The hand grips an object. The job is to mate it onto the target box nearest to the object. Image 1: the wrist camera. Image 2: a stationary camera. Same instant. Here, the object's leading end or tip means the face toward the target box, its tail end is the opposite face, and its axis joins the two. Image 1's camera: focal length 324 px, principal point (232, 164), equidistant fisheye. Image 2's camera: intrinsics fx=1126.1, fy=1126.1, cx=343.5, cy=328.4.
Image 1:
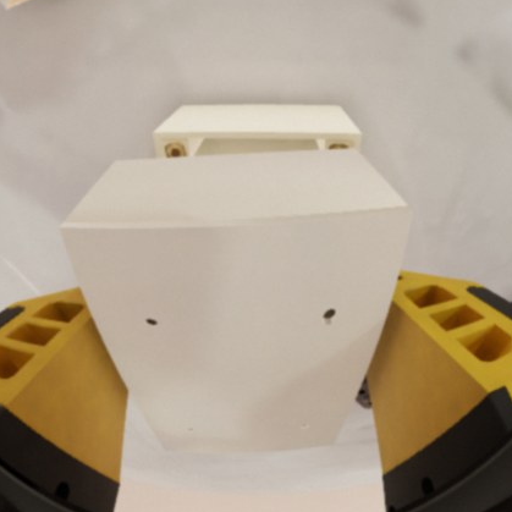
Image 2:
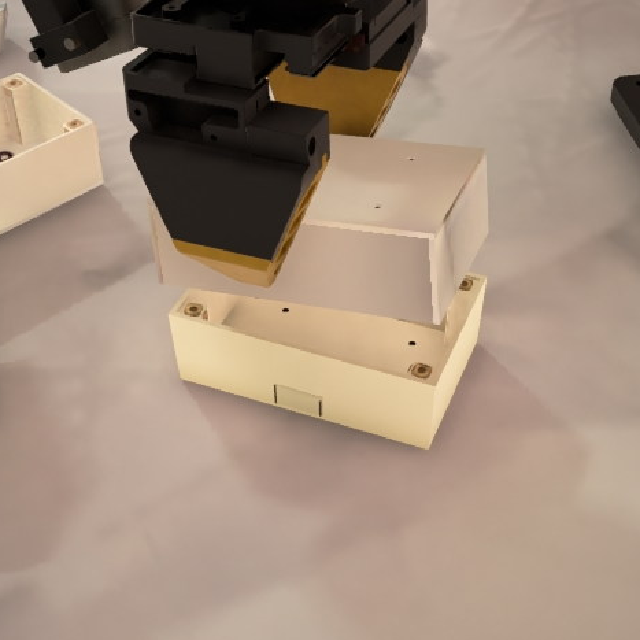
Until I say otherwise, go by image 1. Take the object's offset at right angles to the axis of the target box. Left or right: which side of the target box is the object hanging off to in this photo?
left
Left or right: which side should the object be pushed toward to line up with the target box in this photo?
right
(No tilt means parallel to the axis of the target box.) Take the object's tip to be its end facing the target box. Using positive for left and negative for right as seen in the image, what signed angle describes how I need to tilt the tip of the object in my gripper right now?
-6°
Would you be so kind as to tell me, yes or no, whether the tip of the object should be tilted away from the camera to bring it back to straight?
No
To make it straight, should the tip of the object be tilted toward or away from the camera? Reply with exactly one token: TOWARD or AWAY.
TOWARD
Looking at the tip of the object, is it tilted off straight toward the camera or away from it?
Away
